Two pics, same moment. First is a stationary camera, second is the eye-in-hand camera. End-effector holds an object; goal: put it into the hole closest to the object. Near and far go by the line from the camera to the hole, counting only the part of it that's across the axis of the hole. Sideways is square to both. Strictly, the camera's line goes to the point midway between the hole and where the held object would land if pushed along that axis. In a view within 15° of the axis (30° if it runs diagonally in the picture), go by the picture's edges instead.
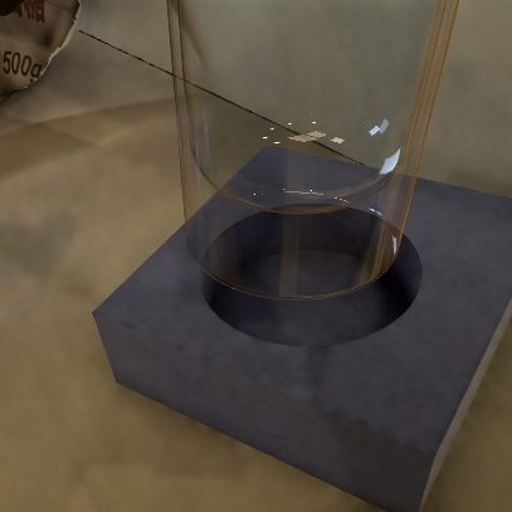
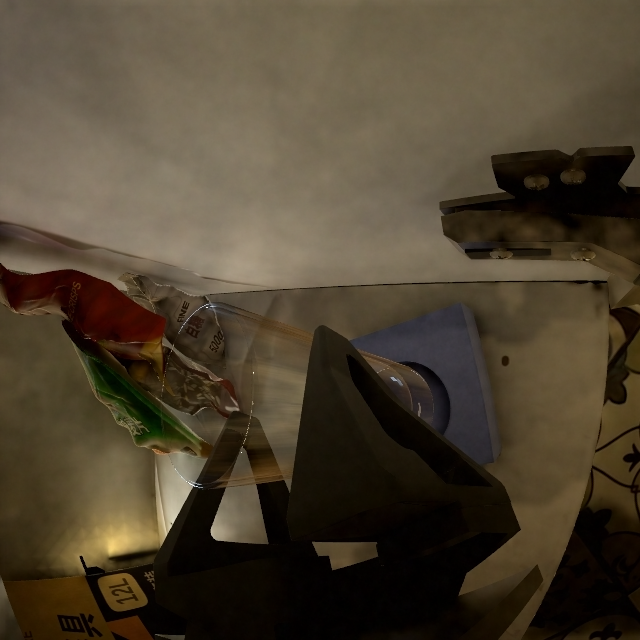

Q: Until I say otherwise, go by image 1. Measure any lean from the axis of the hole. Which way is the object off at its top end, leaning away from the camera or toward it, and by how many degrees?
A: Away from the camera, 6°
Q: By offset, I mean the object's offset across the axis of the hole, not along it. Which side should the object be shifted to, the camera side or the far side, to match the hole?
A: The camera side, 3.8 mm.
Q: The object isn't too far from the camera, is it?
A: Yes, it is.
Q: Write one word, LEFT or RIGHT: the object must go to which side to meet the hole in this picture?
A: RIGHT
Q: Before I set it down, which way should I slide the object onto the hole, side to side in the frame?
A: Right
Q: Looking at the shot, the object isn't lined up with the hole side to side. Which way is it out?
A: Left
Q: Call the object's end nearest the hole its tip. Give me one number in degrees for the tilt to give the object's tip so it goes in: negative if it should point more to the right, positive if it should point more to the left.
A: -4°
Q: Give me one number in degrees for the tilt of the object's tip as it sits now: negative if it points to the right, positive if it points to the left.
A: +4°
